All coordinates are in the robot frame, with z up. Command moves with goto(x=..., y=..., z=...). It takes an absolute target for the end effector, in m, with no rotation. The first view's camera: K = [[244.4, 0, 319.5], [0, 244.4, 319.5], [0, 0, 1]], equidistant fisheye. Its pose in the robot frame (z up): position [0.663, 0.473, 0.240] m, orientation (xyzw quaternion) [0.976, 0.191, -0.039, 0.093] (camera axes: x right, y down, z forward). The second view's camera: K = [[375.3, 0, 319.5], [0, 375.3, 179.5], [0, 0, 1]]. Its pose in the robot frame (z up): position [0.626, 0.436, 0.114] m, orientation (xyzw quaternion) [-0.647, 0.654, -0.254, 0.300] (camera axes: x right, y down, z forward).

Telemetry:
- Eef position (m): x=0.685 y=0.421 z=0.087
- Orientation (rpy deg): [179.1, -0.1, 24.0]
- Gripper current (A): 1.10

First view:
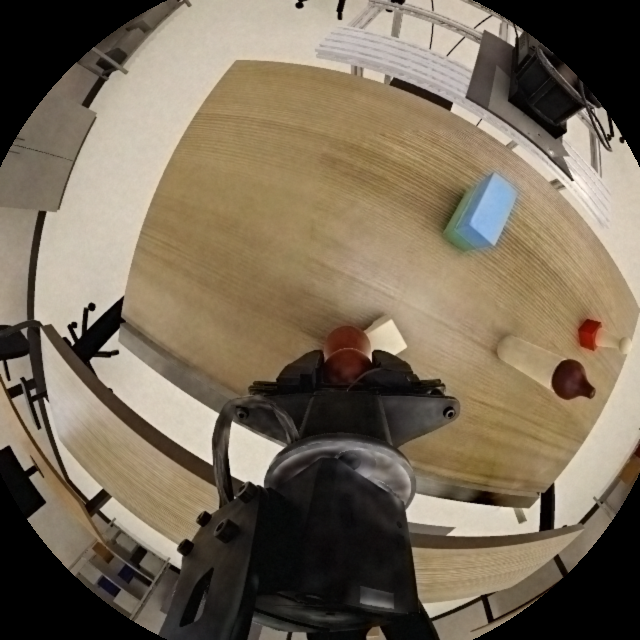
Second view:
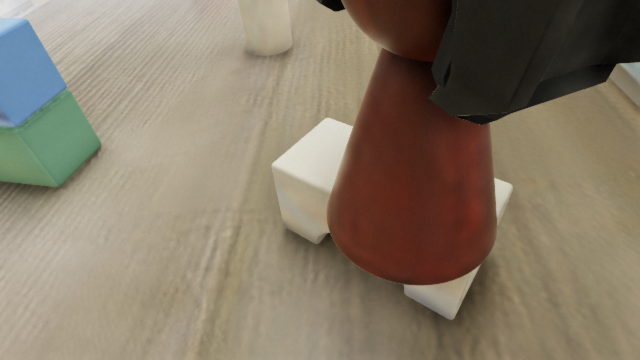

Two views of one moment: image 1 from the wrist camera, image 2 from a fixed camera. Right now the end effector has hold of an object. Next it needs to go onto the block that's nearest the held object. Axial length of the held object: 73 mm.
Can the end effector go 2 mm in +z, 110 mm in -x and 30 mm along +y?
goto(x=0.575, y=0.451, z=0.089)

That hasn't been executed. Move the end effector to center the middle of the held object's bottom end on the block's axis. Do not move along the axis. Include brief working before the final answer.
Now at x=0.685 y=0.421 z=0.087
Move by x=0.019 y=0.003 z=0.000
x: 0.685 + 0.019 = 0.704
y: 0.421 + 0.003 = 0.424
z: 0.087 + 0.000 = 0.087
Answer: goto(x=0.704, y=0.424, z=0.087)
